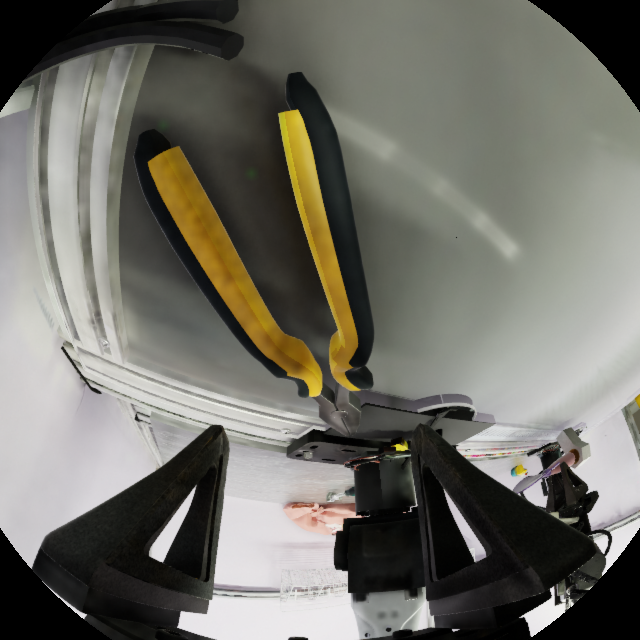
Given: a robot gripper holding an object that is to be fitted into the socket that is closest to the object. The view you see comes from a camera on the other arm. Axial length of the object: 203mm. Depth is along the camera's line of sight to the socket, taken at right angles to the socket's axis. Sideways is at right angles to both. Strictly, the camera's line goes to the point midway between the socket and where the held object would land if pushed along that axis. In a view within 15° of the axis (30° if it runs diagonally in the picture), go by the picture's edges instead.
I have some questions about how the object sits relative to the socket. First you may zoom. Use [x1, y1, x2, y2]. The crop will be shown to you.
[520, 400, 620, 500]
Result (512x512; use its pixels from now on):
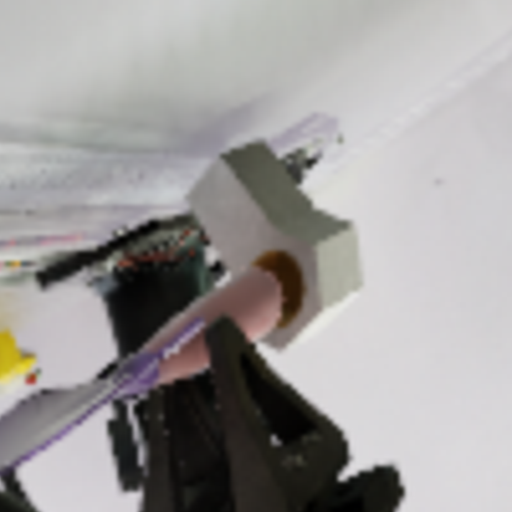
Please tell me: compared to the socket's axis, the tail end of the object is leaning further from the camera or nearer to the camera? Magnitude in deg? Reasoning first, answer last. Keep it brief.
If it were straight, the object would be seen about 35° from end-on
It's seen about 26° from end-on
Its tail end leans 35 - 26 = 9° nearer to the camera, so its leading end points further from the camera
So: nearer, 9°
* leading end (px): (254, 299)
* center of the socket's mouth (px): (274, 289)
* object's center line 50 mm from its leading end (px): (206, 338)
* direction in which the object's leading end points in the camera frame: [0.96, 0.08, 0.25]
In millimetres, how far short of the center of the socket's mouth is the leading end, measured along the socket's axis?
Can't tell exactly at this size: about 1 to 65 mm. A closer look would settle it.
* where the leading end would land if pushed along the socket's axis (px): (274, 289)
